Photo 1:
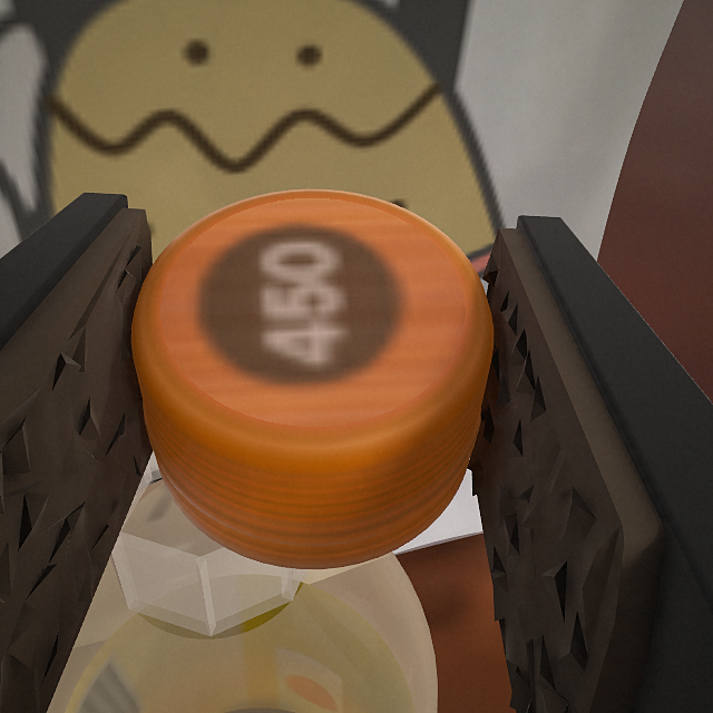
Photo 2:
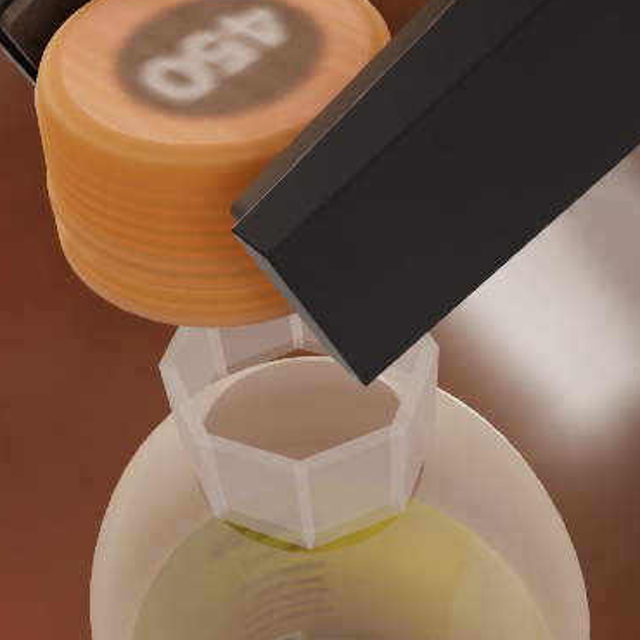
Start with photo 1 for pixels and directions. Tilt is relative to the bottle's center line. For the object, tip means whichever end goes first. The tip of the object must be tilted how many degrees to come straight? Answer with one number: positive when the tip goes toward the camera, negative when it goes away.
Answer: +5°

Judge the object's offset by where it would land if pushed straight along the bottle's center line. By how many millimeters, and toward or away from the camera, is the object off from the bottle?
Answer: 4 mm toward the camera.

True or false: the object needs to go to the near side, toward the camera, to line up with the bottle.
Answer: False

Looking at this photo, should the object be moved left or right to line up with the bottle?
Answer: It should be moved left.

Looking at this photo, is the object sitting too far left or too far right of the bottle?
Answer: It's sitting too far right.
